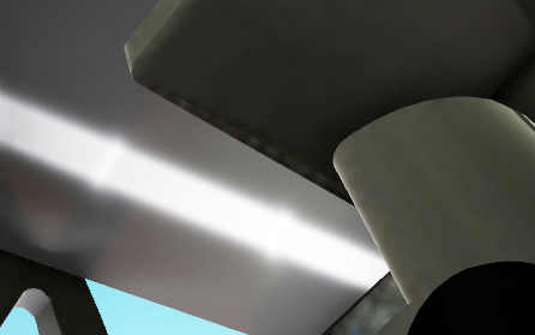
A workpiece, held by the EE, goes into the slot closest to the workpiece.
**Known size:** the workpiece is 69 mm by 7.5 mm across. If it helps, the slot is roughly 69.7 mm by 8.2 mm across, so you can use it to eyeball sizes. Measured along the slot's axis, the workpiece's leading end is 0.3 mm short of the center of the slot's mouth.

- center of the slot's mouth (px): (388, 258)
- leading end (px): (387, 258)
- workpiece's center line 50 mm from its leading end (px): (232, 178)
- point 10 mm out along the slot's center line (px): (360, 242)
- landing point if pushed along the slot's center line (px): (388, 258)
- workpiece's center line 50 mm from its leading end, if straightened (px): (229, 168)
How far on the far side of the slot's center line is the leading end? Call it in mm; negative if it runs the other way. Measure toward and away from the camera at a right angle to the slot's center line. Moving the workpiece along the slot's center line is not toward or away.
-0.2
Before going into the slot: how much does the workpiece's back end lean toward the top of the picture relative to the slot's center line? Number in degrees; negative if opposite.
-2
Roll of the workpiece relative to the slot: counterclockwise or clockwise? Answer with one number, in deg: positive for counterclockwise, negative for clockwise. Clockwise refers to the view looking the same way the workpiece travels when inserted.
-1
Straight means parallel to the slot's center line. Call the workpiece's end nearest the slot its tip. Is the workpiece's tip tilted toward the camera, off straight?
No.
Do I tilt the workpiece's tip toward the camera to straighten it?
Yes.
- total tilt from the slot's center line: 4 degrees
